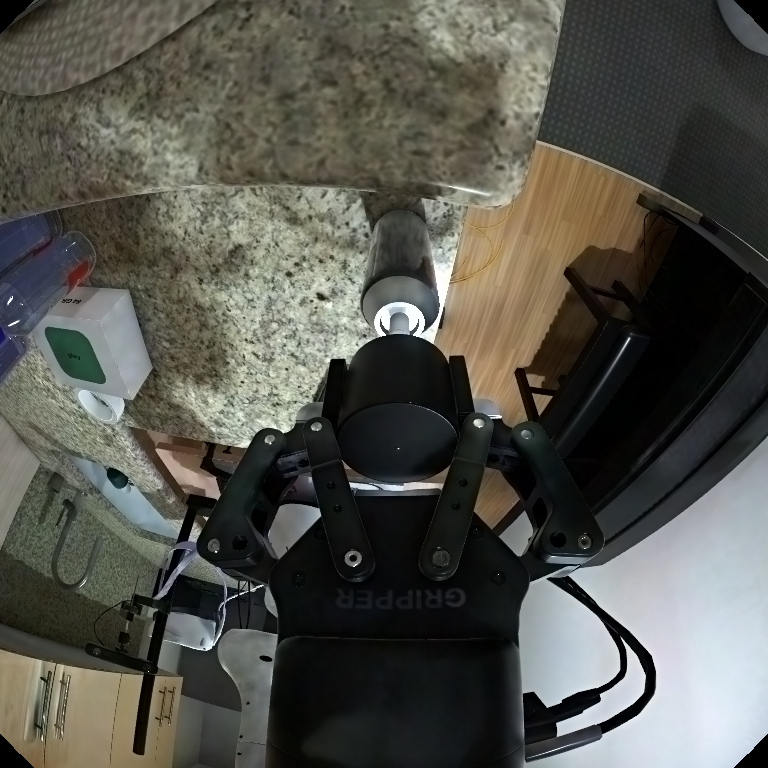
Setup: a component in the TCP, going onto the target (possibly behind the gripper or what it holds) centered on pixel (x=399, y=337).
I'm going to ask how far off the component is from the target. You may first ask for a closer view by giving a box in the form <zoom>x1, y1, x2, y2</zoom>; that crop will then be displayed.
<zoom>340, 300, 490, 450</zoom>
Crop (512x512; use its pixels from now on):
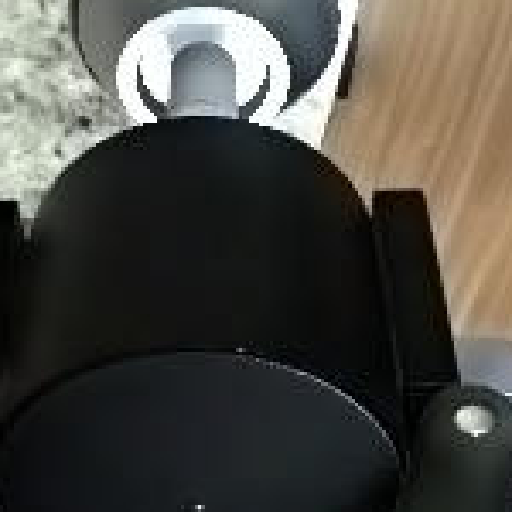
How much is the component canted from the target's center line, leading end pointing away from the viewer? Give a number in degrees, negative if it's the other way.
+5.7
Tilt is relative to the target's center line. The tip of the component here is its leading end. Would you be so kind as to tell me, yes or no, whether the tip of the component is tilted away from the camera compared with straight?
Yes
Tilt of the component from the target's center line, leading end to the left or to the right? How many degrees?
0.4° right
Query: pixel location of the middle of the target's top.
(202, 128)
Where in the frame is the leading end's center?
(202, 264)
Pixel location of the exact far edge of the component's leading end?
(199, 390)
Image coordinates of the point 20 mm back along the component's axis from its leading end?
(200, 356)
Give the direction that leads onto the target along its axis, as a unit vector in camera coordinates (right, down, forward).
[0.04, -0.71, 0.71]
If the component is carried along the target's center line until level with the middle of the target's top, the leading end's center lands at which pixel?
(205, 130)
